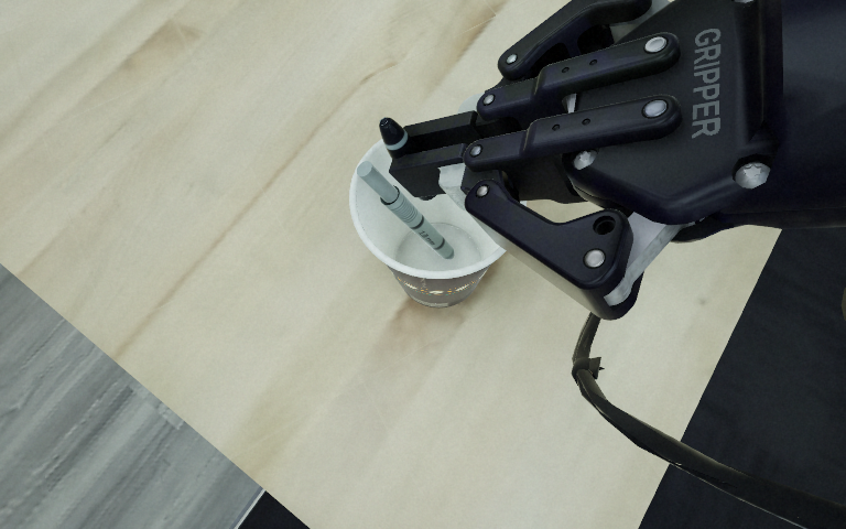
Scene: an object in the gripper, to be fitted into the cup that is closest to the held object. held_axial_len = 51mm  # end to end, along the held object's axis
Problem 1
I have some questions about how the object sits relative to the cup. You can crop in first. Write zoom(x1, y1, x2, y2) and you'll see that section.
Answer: zoom(230, 40, 540, 350)
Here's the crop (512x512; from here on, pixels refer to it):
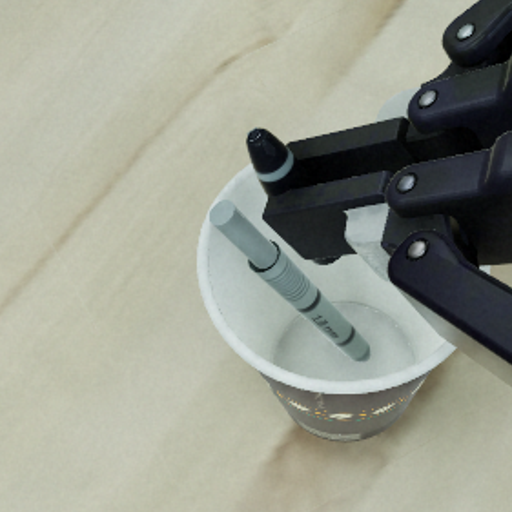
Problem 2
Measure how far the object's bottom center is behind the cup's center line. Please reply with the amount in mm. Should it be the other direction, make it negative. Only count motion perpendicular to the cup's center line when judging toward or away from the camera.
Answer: 0.3
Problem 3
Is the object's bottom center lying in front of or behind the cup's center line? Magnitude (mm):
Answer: 0.3 mm behind
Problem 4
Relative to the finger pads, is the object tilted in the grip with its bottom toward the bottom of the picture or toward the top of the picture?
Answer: Up
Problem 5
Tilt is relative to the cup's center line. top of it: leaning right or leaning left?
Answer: left
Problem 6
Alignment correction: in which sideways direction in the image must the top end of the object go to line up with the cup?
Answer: Right
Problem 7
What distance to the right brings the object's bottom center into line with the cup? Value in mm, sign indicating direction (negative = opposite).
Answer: 4.4
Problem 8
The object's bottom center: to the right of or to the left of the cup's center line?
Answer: Left
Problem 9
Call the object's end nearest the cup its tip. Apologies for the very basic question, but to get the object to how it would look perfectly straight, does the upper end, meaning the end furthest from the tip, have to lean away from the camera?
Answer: No
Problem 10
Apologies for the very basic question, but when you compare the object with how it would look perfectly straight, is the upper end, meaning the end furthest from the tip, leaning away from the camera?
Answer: Yes
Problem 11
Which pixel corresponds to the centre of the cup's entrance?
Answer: (342, 253)
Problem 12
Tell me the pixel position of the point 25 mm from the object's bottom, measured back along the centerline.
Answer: (296, 198)
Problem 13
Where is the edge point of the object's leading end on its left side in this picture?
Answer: (307, 252)
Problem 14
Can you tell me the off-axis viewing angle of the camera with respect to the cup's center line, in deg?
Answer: 28
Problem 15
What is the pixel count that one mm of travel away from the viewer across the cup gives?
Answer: 2.9
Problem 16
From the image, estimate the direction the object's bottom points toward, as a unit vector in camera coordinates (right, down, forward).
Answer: [0.34, 0.38, 0.86]
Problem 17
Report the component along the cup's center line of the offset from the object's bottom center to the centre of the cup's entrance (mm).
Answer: 3.8
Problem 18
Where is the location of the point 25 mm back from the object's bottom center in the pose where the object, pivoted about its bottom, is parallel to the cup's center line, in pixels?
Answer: (323, 201)
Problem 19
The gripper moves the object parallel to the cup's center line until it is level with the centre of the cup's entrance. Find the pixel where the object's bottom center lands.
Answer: (327, 253)
